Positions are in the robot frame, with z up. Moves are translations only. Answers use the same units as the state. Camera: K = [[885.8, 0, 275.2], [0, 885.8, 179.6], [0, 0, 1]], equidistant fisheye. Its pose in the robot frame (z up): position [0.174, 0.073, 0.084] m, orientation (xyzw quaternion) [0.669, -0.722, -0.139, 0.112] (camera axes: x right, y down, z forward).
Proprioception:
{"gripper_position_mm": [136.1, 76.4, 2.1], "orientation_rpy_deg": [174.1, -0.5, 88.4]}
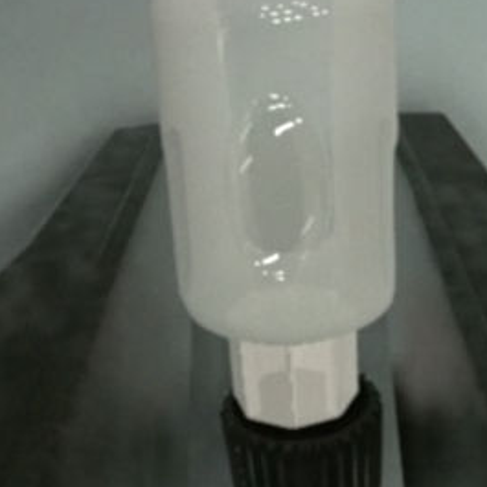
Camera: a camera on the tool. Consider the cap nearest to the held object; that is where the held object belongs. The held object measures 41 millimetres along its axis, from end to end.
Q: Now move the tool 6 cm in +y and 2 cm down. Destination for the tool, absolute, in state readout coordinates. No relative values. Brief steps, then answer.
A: Now at [136.1, 76.4, 2.1]
Move by [0.0, 60.0, -20.0]
x: 136.1 + 0.0 = 136.1
y: 76.4 + 60.0 = 136.4
z: 2.1 - 20.0 = -17.9
=> [136.1, 136.4, -17.9]
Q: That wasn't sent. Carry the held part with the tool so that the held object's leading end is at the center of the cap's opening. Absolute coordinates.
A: [135.4, 76.0, 2.5]
